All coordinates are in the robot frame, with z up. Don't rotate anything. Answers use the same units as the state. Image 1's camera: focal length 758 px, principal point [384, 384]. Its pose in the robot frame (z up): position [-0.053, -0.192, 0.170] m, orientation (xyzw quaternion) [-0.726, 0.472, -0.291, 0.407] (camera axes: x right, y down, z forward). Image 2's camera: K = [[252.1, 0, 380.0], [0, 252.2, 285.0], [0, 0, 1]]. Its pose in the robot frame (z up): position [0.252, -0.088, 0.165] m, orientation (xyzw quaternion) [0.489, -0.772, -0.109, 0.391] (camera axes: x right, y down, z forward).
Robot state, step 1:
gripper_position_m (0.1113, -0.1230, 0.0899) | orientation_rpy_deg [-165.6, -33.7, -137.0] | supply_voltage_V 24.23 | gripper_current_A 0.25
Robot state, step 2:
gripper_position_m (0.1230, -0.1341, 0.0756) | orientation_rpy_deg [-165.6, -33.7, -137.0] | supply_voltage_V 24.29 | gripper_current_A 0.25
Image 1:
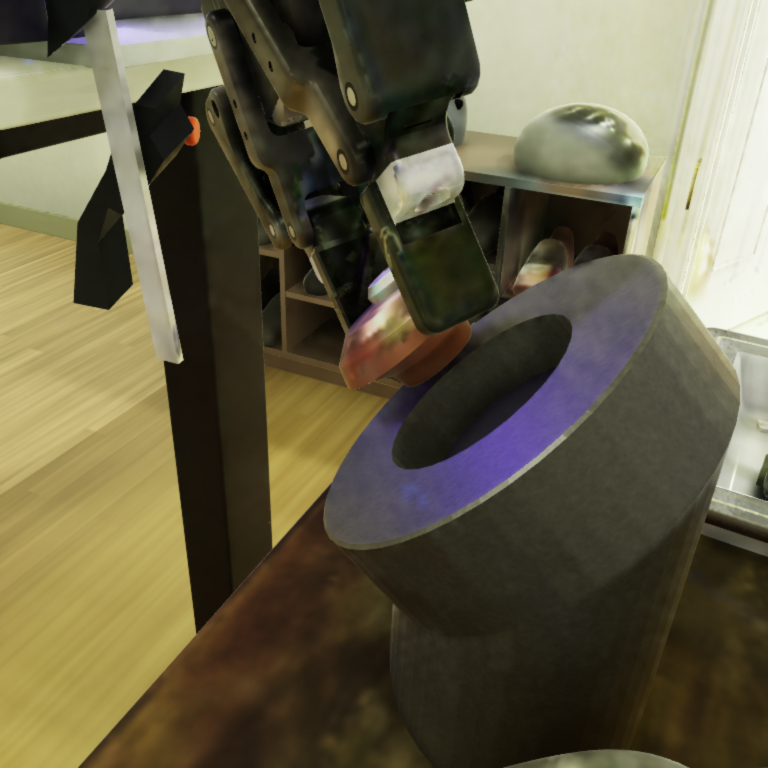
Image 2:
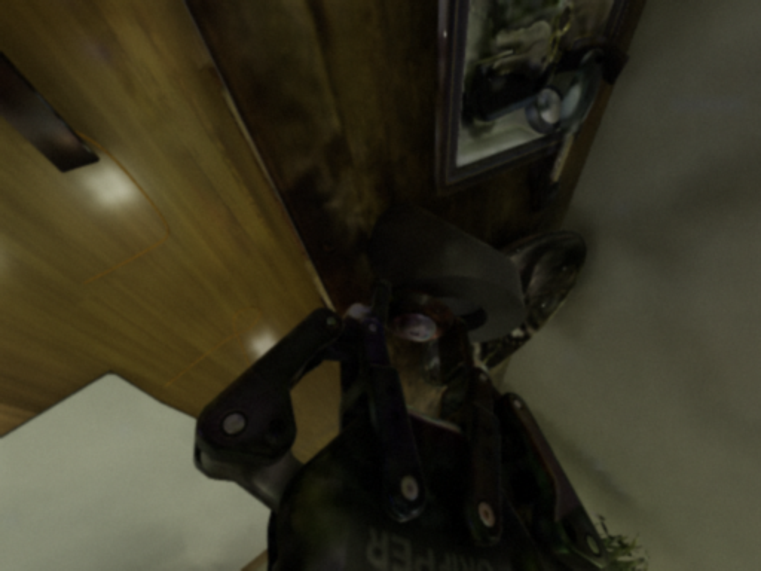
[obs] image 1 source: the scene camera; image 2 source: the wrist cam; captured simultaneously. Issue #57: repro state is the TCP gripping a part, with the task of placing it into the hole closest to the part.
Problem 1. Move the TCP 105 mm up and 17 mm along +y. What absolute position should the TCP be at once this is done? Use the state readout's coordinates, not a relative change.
(0.1230, -0.1171, 0.1806)
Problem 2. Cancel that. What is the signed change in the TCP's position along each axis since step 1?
(0.0117, -0.0111, -0.0143)
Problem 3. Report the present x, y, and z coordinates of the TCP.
(0.1230, -0.1341, 0.0756)
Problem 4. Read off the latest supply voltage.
24.29 V
